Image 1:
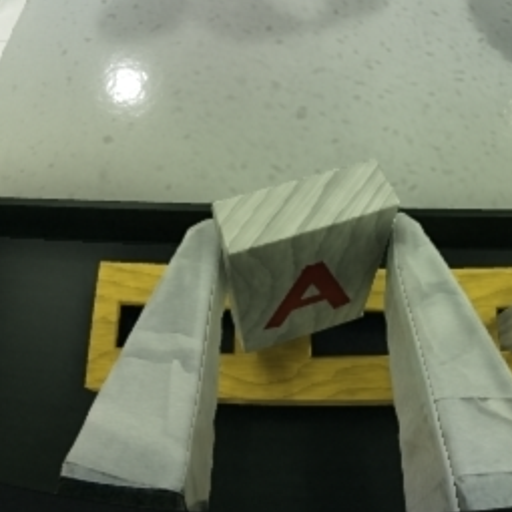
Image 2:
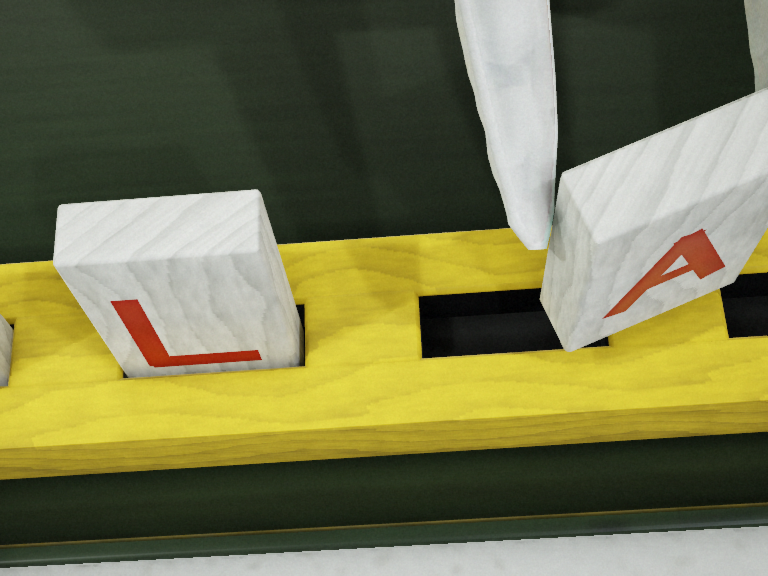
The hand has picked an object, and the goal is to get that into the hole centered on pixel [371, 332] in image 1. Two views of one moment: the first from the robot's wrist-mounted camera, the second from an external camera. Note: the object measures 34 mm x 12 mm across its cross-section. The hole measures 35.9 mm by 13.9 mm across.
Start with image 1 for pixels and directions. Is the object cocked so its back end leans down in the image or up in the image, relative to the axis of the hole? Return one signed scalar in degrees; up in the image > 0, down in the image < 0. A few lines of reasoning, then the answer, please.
Bottom at (297, 316)
50 mm back along its center line: (305, 219)
If it were straight, that would be at (306, 253)
The difference has a component of 34.4 px up in the image
At about 4.85 px/mm, that's 34.4 / 4.85 = 7.1 mm
Its back end leans asin(7.1 / 50) = 8° that way, so its bottom points down in the image
Answer: 8
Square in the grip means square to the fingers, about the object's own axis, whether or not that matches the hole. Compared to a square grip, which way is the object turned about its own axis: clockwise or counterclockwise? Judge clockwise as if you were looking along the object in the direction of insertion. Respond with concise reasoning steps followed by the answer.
Across its bottom, its midline runs from (237, 335) to (355, 297)
Square in the fingers, that would run from (235, 314) to (360, 317)
So it's rolled about 20° counterclockwise
Answer: Counterclockwise
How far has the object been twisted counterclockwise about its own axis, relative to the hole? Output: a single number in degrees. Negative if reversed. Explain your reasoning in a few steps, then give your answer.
Across its bottom, its midline runs from (237, 335) to (355, 297)
Matched to the hole, that would run from (235, 315) to (360, 317)
So it's rolled about 20° counterclockwise
Answer: 20
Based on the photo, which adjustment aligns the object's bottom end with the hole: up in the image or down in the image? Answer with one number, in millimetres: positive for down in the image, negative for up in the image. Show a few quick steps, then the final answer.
Bottom at (297, 316), hole at (371, 332)
Gap along the axis ≈ 12.4 mm
Pushed straight in, it lands at (296, 326)
Its miss has a component of 7.4 px up in the image
Scale that way ≈ 3.3 px/mm
Offset = 7.4 / 3.3 = 2.2 mm
Answer: 2.2
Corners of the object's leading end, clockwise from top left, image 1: (231, 315), (347, 279), (363, 316), (244, 355)
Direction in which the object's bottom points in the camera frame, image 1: [0.00, 0.58, 0.81]
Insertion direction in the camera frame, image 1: [0.00, 0.46, 0.89]
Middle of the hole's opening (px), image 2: (512, 318)
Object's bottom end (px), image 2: (636, 289)
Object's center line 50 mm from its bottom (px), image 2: (681, 179)
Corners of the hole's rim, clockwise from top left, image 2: (416, 291), (602, 278), (611, 346), (420, 358)
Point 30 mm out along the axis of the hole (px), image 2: (515, 243)
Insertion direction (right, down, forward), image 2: [0.07, 0.45, 0.89]
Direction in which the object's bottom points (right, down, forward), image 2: [0.07, 0.32, 0.95]
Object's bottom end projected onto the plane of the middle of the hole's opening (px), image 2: (629, 318)
